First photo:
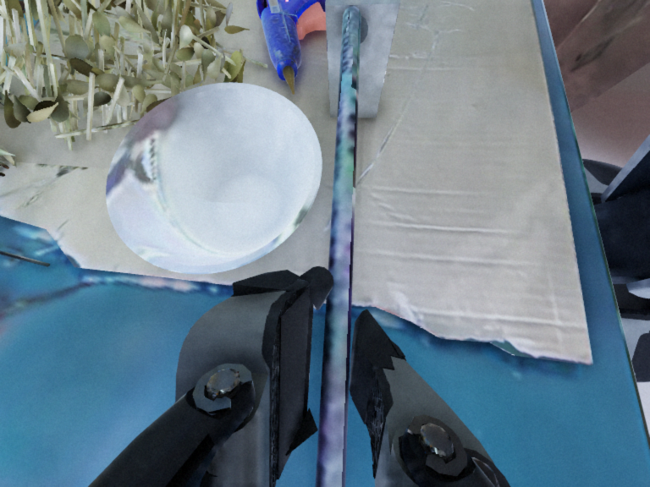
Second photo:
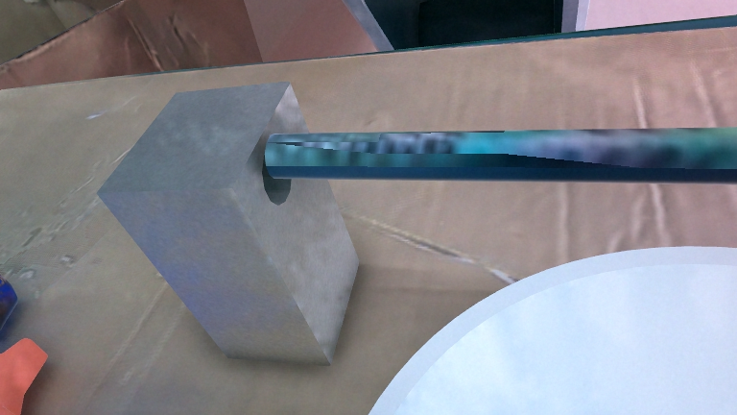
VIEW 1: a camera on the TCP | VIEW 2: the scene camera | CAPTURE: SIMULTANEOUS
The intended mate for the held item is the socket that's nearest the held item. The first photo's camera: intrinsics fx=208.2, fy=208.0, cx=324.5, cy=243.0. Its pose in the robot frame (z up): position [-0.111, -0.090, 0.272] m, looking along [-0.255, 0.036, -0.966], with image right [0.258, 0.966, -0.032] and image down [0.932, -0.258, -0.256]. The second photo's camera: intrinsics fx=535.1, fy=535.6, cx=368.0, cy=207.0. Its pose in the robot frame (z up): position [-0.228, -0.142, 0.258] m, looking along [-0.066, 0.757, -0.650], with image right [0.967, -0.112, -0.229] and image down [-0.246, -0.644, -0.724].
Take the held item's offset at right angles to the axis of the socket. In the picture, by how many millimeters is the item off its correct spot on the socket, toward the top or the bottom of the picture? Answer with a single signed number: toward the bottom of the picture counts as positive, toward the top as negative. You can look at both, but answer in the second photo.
-4.3 mm
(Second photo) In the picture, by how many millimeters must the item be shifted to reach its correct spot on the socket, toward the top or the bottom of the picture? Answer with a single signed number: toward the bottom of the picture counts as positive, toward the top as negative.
+4.3 mm
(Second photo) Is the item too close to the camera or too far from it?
Too close
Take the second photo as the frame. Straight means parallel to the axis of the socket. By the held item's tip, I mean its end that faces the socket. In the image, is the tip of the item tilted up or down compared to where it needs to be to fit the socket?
up
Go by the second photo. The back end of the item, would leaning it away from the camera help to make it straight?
No
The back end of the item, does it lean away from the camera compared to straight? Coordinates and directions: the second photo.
Yes
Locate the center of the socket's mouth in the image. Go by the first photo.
(355, 31)
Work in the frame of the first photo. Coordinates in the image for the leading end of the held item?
(351, 18)
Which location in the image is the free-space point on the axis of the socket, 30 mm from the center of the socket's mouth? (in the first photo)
(353, 68)
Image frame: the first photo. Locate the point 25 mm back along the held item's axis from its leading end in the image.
(350, 54)
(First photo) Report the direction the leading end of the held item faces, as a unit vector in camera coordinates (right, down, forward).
[0.06, -0.98, 0.18]
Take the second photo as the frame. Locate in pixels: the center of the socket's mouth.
(277, 174)
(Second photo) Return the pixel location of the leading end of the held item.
(274, 156)
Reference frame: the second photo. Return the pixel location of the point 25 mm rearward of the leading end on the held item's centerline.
(380, 156)
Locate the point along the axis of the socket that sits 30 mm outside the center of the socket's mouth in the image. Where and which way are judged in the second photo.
(396, 169)
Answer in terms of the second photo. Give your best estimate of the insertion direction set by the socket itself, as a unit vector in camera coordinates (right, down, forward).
[-0.95, 0.02, 0.31]
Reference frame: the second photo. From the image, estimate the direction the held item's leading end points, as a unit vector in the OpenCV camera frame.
[-0.97, -0.02, 0.26]
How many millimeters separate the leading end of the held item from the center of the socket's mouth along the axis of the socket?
3.0 mm
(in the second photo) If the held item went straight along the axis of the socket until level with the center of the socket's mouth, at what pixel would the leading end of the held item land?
(262, 156)
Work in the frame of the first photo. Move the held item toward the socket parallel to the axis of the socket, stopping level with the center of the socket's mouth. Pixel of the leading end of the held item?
(352, 14)
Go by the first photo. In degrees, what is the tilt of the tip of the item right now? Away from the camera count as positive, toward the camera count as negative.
-4°
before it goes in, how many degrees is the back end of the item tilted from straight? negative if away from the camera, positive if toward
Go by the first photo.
-4°
